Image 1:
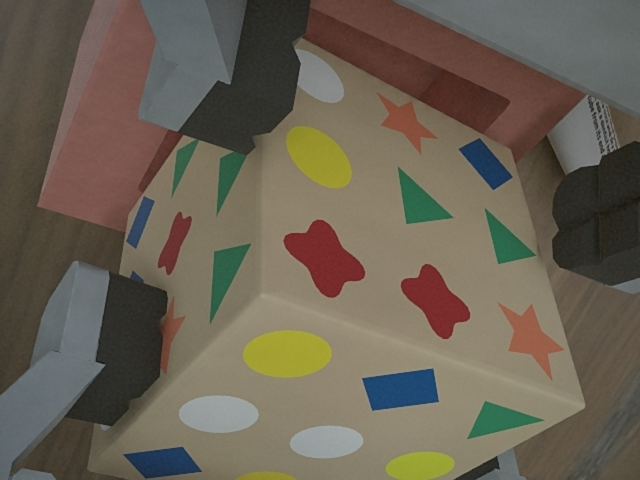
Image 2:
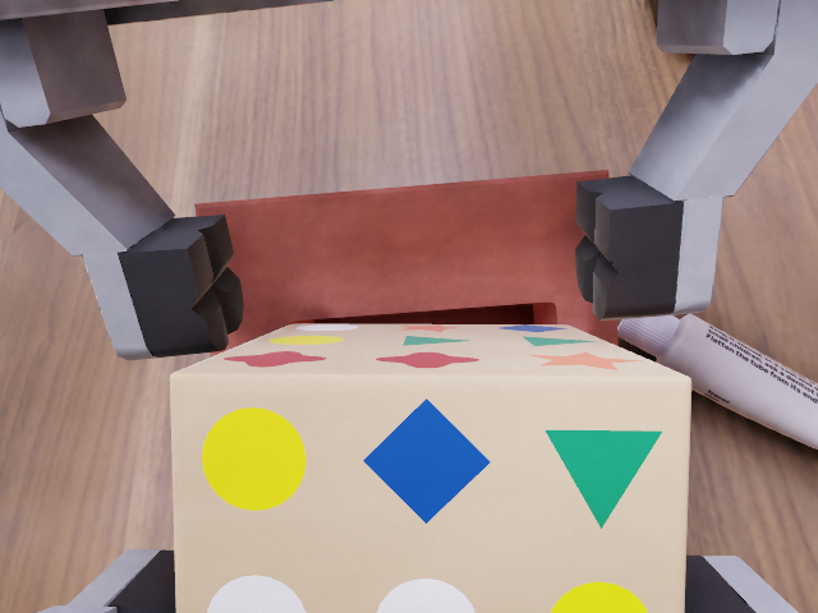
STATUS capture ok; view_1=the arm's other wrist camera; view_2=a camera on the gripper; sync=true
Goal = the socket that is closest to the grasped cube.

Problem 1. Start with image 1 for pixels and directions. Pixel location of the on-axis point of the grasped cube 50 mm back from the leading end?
(324, 404)
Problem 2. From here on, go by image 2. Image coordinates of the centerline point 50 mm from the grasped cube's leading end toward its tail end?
(426, 596)
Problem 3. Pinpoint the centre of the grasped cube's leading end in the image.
(428, 461)
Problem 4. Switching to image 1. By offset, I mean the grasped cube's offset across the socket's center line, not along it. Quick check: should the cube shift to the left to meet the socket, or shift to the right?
It should shift to the right.
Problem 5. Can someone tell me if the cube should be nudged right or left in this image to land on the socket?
It should be nudged right.
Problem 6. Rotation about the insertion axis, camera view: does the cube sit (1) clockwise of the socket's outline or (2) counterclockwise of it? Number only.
1
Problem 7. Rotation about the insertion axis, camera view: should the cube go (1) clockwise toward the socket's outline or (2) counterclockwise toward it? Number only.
2
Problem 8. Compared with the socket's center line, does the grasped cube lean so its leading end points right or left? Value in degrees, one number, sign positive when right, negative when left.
0
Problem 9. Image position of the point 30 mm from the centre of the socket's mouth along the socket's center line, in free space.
(322, 260)
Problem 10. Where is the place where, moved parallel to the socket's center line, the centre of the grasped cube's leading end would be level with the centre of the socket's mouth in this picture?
(312, 149)
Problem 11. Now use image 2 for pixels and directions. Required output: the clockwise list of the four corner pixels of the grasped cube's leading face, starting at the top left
(288, 322), (570, 324), (565, 598), (292, 592)
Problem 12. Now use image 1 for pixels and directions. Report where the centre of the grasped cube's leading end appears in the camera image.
(313, 181)
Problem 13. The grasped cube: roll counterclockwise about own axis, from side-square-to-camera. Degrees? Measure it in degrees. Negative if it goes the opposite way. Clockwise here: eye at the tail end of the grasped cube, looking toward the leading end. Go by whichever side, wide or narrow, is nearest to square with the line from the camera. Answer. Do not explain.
-35
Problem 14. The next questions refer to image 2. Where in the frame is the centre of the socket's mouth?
(430, 443)
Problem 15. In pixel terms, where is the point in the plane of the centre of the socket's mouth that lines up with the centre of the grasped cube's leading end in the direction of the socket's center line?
(428, 447)
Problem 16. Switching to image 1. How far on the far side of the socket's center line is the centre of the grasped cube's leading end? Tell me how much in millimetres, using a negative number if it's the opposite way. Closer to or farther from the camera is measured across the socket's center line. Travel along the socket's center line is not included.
0.4
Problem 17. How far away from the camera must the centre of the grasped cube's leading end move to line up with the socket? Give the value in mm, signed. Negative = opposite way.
-0.4
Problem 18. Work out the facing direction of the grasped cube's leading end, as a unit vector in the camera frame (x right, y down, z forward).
[-0.04, -0.76, 0.64]
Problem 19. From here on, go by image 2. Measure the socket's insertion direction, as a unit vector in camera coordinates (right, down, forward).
[0.03, -0.07, 1.00]
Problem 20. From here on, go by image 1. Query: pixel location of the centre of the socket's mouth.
(315, 147)
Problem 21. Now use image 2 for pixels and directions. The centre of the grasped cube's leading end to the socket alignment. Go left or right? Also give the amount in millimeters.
right, 0.4 mm
